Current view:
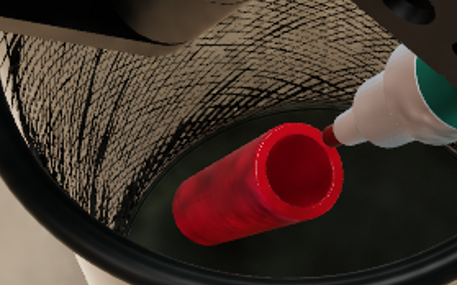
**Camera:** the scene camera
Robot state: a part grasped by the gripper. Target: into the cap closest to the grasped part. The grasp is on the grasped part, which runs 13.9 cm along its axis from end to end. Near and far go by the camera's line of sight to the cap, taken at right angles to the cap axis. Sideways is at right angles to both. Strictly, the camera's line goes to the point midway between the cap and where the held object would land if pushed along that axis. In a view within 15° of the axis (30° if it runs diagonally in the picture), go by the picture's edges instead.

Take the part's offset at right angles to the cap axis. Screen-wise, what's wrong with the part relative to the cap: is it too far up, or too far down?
It's too far up on the screen.
